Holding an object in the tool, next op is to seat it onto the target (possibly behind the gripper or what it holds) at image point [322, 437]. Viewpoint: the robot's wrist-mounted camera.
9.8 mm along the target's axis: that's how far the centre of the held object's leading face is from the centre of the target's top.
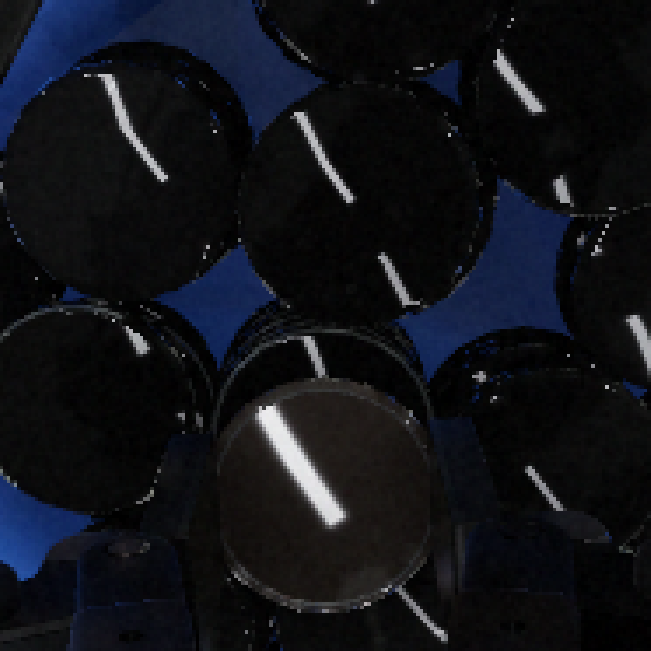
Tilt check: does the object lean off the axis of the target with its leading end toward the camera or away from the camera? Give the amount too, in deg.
away, 10°

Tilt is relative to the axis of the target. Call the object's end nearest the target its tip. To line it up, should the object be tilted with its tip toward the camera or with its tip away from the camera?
Tilt it 10° with its tip toward the camera.

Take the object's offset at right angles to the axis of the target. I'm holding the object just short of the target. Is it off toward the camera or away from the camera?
It's off away from the camera.

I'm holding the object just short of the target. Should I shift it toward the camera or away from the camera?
I should shift it toward the camera.

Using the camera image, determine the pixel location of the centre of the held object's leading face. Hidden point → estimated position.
(323, 494)

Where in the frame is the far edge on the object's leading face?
(327, 606)

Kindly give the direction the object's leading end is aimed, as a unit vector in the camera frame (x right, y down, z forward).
[0.06, -0.20, 0.98]

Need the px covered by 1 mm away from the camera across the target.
5.8

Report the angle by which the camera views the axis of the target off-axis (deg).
21°

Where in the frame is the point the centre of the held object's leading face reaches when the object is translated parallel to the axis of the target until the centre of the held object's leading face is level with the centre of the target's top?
(322, 470)
